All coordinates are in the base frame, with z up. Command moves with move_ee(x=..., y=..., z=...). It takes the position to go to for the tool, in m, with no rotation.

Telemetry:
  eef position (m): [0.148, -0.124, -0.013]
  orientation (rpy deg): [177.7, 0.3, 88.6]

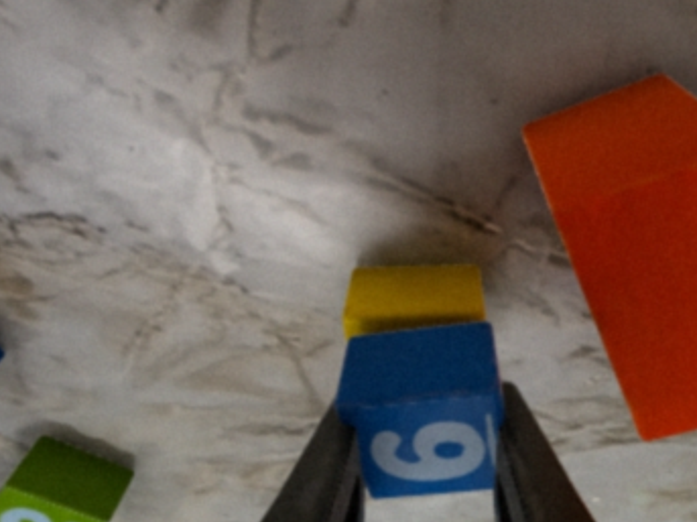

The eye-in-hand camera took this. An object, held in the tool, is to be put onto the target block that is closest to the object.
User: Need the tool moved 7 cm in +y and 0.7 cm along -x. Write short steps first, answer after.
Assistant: Now at [0.148, -0.124, -0.013]
Move by [-0.007, 0.070, 0.000]
x: 0.148 - 0.007 = 0.141
y: -0.124 + 0.070 = -0.054
z: -0.013 + 0.000 = -0.013
=> move_ee(x=0.141, y=-0.054, z=-0.013)
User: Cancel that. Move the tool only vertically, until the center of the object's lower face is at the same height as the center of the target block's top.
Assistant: move_ee(x=0.148, y=-0.124, z=-0.016)
